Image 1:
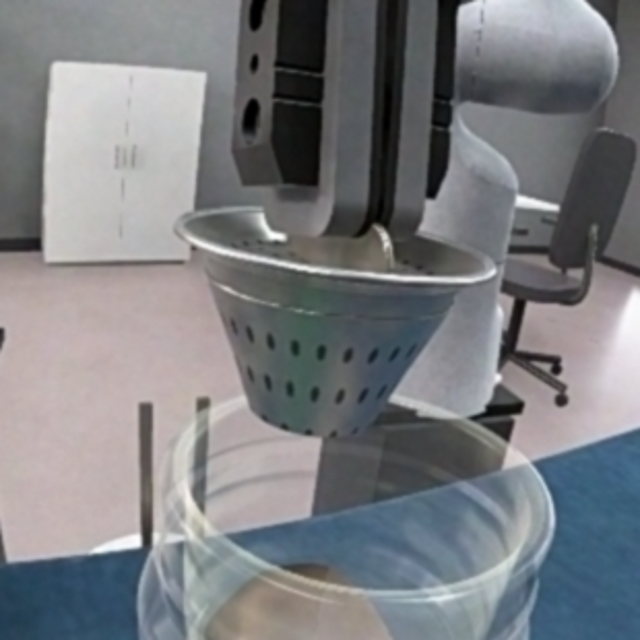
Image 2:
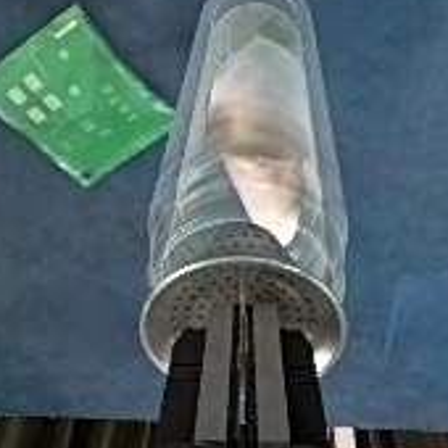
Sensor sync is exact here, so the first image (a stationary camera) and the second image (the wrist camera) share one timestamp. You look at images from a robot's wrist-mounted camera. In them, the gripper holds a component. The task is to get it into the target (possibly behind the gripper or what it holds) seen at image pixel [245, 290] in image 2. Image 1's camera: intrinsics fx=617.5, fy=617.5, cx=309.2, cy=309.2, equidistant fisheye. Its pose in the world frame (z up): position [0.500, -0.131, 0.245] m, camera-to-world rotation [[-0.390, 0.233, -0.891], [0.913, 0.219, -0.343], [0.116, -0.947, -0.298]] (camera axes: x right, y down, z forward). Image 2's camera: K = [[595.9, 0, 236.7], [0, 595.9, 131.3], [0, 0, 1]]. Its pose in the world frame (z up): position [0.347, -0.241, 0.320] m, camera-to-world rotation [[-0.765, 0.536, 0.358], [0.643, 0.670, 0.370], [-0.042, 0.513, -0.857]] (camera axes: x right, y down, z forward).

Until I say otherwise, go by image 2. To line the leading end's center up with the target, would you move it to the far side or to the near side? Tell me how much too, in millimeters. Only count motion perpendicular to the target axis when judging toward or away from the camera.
Far side, 15.6 mm
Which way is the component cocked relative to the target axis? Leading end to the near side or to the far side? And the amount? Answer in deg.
Far side, 0.3 deg
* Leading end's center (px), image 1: (311, 406)
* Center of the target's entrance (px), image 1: (362, 466)
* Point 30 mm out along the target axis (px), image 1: (398, 255)
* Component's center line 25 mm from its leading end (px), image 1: (334, 250)
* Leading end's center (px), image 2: (244, 252)
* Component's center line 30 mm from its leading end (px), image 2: (242, 345)
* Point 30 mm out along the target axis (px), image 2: (241, 384)
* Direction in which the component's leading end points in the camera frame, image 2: [0.02, -0.51, 0.86]
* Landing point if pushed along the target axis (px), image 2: (244, 248)
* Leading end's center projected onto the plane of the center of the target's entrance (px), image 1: (310, 416)
